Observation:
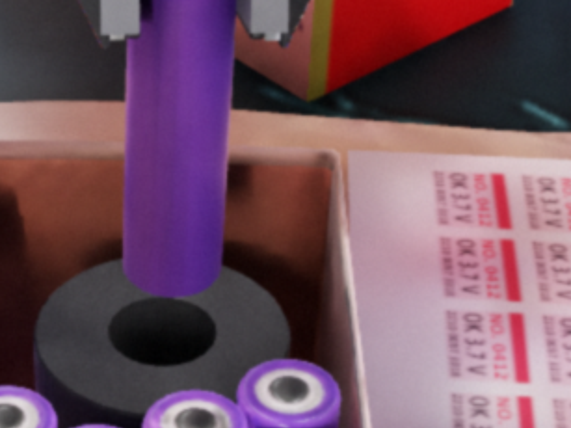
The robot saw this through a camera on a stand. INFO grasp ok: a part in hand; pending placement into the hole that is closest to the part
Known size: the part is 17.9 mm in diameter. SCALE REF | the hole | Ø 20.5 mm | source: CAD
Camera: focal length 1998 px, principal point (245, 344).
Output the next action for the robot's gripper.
Shift the part 1.5 mm left and 4.5 mm away from the camera. Then slide it straight in.
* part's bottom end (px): (171, 270)
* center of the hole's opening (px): (162, 331)
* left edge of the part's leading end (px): (122, 268)
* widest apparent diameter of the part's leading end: 99 px
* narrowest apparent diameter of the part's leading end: 59 px
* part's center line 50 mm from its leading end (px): (181, 31)
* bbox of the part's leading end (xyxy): [122, 240, 221, 300]
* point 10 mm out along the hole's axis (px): (163, 289)
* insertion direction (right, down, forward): [-0.04, 0.77, 0.64]
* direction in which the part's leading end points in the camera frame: [-0.06, 0.78, 0.63]
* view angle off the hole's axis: 51 deg
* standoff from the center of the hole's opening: 18.2 mm
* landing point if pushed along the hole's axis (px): (170, 346)
